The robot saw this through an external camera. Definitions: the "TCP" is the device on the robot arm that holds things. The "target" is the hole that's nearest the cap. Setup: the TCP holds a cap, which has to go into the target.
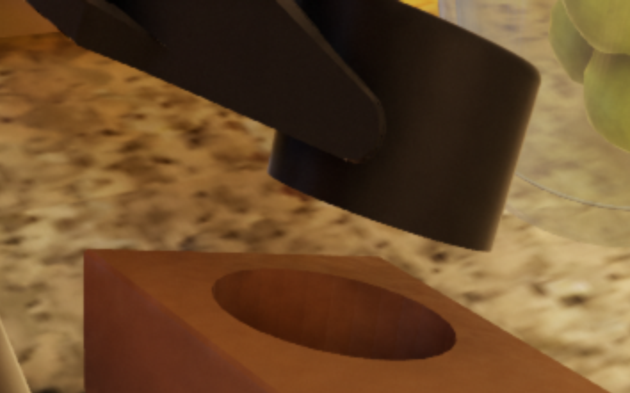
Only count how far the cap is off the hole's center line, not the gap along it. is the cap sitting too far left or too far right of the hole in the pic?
too far right
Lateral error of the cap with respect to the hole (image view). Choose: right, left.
Right
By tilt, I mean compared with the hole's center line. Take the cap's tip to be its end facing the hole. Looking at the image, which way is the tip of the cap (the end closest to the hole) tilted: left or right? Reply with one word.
left
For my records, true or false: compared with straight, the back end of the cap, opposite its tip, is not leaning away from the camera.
False
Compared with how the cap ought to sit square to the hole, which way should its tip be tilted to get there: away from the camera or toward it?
Away from the camera
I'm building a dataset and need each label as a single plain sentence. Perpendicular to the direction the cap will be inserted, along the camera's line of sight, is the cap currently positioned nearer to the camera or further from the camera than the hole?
It is positioned further from the camera.
